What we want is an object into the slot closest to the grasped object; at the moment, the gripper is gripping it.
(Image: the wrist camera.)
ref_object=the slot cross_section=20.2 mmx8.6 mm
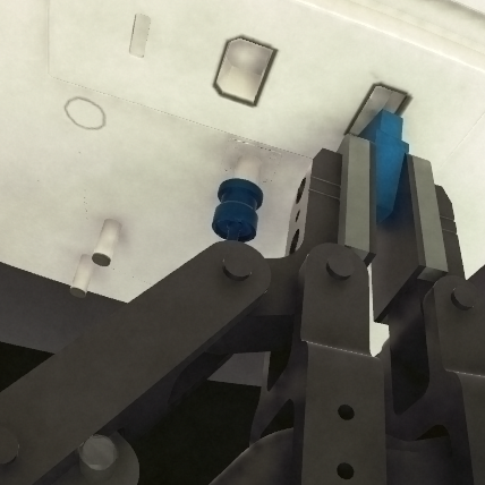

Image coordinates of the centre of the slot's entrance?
[376, 116]
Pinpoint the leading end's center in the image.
[375, 131]
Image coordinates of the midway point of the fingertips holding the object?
[372, 191]
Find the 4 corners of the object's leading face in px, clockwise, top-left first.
[382, 107], [403, 117], [369, 153], [348, 144]
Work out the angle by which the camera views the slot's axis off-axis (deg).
45
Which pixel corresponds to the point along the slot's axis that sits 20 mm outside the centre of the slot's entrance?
[373, 174]
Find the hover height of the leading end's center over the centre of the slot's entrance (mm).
3.5
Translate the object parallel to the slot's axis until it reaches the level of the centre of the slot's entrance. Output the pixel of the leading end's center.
[376, 122]
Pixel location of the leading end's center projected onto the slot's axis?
[375, 126]
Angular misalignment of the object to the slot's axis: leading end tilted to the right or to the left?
Right
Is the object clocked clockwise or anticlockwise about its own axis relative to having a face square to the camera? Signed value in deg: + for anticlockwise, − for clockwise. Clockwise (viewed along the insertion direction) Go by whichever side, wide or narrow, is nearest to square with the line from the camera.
-26
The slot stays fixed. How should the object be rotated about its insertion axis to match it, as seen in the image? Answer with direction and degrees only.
counterclockwise 7 degrees
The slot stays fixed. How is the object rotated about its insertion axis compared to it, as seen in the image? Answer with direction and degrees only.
clockwise 7 degrees
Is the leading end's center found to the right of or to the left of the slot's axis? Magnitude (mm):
0.0 mm
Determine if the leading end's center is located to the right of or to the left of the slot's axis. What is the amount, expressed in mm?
0.0 mm
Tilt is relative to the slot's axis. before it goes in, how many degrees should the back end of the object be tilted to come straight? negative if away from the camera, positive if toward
+3°
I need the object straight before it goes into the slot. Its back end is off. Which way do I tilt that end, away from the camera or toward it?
Toward the camera.
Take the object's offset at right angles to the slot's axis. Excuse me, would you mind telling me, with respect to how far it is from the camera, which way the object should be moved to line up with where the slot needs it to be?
Nearer the camera
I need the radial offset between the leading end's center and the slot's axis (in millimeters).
2.2
